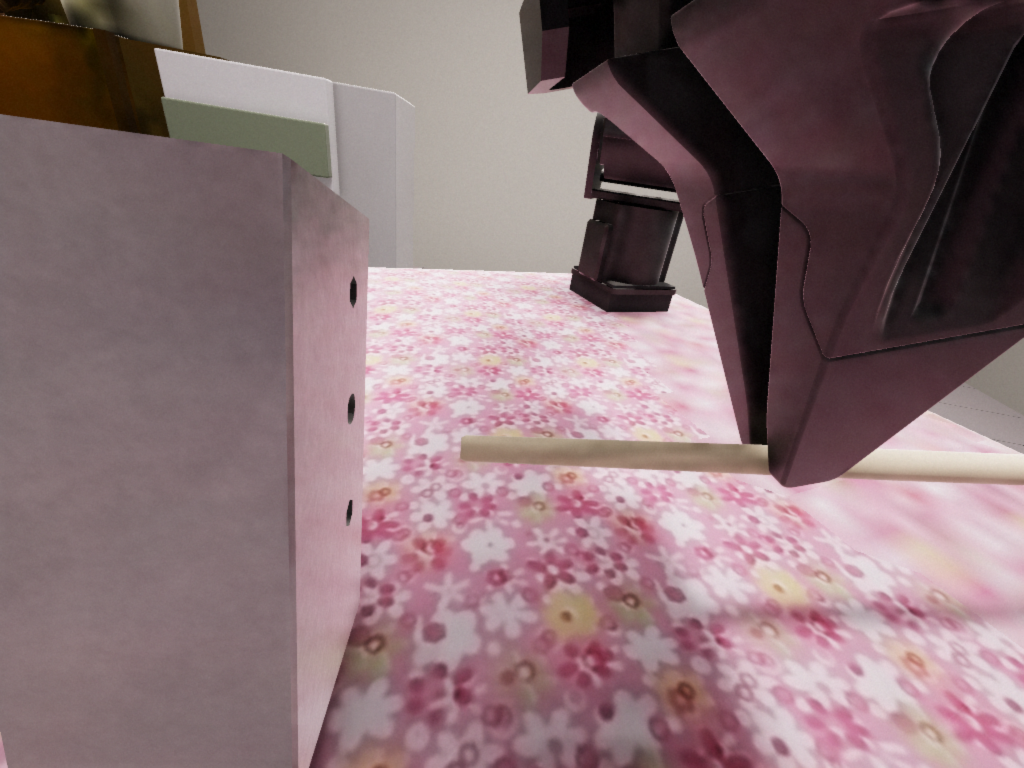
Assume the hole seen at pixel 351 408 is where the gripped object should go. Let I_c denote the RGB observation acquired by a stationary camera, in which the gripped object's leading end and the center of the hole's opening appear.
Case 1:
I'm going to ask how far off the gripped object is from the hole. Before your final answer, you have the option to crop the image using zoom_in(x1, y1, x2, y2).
zoom_in(230, 210, 690, 670)
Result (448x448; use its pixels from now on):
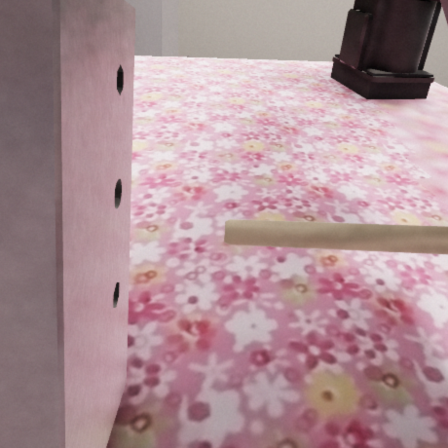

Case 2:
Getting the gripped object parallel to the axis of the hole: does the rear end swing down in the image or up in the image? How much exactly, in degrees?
0°

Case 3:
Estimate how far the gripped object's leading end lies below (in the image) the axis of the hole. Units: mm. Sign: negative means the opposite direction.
5.8

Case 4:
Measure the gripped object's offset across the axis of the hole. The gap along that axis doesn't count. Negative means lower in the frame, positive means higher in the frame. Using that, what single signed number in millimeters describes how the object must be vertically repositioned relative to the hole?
+5.8 mm

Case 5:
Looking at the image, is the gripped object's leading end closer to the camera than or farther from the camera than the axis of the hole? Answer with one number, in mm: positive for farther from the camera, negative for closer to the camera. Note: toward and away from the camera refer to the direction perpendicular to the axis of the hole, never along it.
-4.6

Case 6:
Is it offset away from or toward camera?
Toward
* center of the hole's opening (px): (118, 193)
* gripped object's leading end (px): (224, 231)
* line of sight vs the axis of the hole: 78°
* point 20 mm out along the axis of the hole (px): (227, 200)
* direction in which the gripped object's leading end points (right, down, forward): [-0.99, -0.06, -0.13]
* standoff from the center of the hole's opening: 19.8 mm
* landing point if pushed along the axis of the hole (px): (109, 226)
